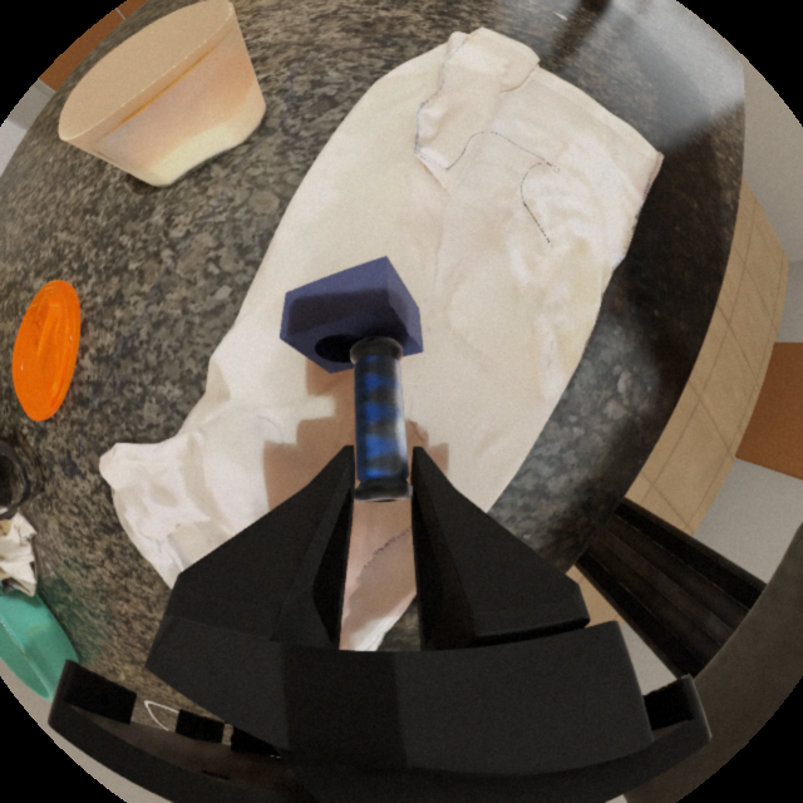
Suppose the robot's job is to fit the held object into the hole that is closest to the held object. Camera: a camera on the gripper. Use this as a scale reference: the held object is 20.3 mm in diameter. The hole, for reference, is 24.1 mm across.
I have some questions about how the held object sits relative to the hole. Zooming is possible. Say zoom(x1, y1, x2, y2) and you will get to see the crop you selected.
zoom(240, 220, 510, 490)
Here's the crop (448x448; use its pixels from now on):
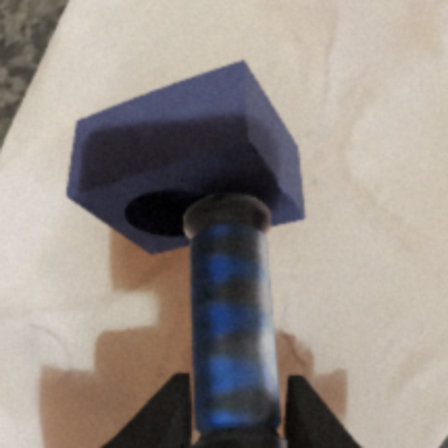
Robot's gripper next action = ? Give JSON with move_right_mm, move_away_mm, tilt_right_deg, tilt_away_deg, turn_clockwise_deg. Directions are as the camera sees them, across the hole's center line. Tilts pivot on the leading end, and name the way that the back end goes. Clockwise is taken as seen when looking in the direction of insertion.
{"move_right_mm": -13.1, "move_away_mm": 5.4, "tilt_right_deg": -1, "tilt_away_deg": 1, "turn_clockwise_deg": 0}
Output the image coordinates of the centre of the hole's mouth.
(173, 214)
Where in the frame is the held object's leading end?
(227, 213)
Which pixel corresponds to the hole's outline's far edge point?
(175, 236)
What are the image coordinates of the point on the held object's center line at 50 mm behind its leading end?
(238, 425)
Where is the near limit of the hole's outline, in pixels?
(170, 189)
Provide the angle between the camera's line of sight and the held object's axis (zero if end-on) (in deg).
60°
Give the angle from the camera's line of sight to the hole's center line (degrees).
61°
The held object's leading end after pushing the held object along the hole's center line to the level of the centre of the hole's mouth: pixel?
(226, 203)
